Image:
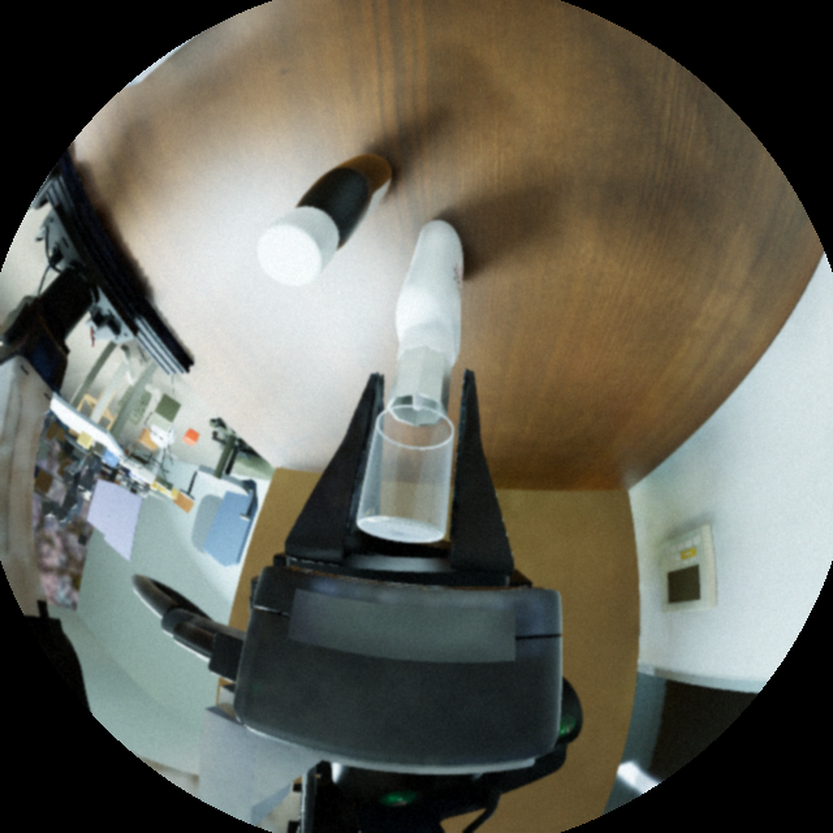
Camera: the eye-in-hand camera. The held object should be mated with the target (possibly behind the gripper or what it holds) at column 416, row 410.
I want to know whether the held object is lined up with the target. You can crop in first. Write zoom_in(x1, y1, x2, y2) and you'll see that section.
zoom_in(320, 360, 530, 570)
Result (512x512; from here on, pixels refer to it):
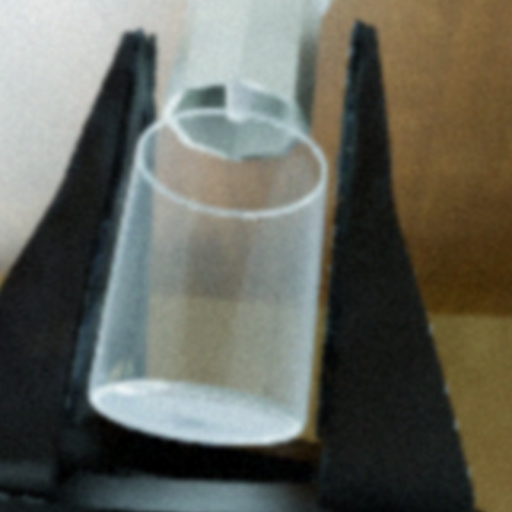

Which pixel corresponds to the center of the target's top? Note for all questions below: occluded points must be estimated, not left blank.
[235, 122]

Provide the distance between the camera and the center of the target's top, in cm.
12.7 cm

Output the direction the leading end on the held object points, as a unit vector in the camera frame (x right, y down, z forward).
[0.12, -0.81, 0.57]

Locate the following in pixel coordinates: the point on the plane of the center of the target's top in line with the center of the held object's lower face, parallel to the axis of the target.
[239, 115]

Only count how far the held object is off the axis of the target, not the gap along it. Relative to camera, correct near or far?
Far

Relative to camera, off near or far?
Near

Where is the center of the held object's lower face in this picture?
[231, 166]

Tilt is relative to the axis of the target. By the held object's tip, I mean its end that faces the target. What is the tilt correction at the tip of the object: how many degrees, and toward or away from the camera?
3° toward the camera

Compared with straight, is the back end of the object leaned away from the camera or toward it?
Toward the camera

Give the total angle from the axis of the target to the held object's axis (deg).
3
